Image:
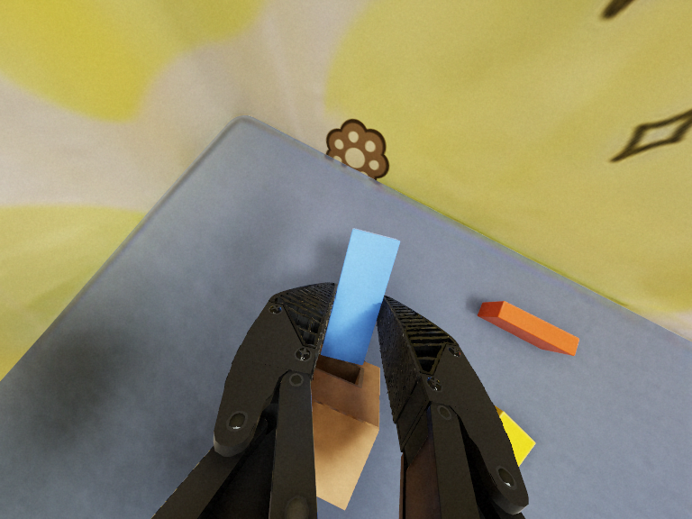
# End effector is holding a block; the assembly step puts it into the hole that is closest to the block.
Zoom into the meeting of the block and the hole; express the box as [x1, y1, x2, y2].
[210, 170, 470, 430]
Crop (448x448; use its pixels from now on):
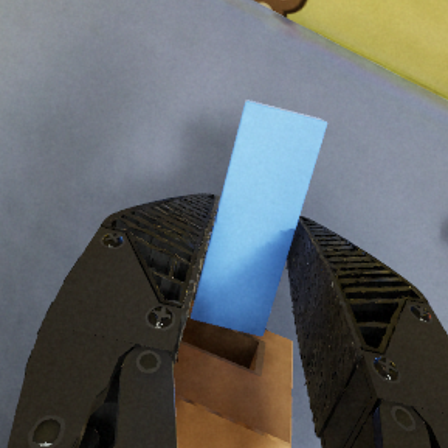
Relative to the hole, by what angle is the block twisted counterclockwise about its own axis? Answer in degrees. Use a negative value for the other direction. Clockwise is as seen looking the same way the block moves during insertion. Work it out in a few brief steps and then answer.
Across its leading end, its midline runs from (192, 308) to (262, 325)
Matched to the hole, that would run from (193, 305) to (262, 329)
So it's rolled about 8° counterclockwise
Final answer: +8
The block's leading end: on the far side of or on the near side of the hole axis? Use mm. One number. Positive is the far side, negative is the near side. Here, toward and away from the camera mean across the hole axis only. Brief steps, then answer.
Leading end at (227, 317), hole at (219, 340)
Gap along the axis ≈ 5.1 mm
Pushed straight in, it lands at (223, 328)
Its miss has a component of 12.8 px to the far side
Scale that way ≈ 1.72 px/mm
Offset = 12.8 / 1.72 = 7.4 mm
Final answer: +7.4
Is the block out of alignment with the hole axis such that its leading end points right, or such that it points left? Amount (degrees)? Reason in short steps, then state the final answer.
Leading end at (227, 317)
50 mm back along its center line: (260, 198)
If it were straight, that would be at (267, 201)
The difference has a component of 8.0 px left
At about 2.74 px/mm, that's 8.0 / 2.74 = 2.9 mm
Its rear end leans asin(2.9 / 50) = 3° that way, so its leading end points right
Final answer: Right, 3°
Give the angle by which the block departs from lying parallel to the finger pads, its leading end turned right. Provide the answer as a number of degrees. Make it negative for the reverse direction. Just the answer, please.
0
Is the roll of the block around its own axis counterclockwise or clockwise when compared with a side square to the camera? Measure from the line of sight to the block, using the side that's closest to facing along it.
Counterclockwise
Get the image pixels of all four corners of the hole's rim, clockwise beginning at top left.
(188, 312), (259, 341), (254, 371), (175, 338)
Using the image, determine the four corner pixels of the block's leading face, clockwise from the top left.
(195, 297), (261, 314), (263, 338), (189, 319)
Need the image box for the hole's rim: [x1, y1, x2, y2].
[175, 312, 259, 371]
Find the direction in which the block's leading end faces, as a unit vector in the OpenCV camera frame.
[-0.24, 0.95, 0.19]
